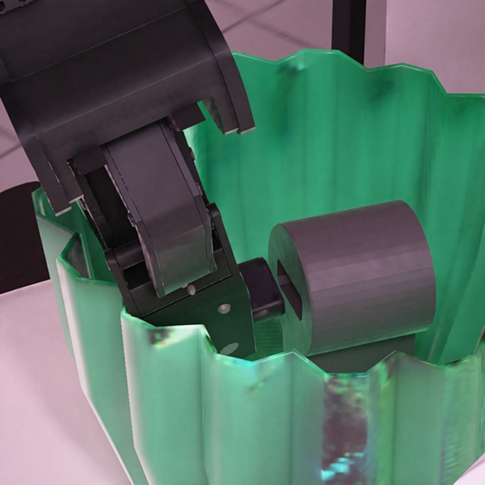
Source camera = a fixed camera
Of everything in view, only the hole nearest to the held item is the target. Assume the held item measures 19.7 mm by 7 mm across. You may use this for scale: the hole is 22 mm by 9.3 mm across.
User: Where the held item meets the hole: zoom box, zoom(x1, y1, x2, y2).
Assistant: zoom(230, 210, 360, 340)
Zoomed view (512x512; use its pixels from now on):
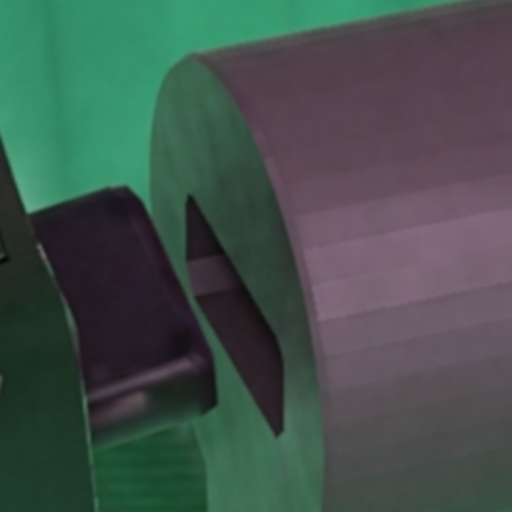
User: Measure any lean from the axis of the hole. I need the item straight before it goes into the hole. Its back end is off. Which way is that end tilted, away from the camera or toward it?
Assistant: Away from the camera.
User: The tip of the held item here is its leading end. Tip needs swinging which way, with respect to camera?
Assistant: Away from the camera.
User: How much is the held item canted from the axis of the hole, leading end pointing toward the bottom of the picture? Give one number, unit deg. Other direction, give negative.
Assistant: -6
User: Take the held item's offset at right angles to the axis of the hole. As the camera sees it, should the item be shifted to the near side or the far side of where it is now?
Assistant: the near side
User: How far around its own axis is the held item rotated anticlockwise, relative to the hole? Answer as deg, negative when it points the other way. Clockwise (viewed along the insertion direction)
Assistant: -13
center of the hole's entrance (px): (234, 316)
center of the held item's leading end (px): (181, 293)
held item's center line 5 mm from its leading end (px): (118, 313)
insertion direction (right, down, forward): [0.95, -0.19, 0.25]
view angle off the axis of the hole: 75°
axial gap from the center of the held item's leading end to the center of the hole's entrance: 3 mm
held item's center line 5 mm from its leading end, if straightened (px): (117, 306)
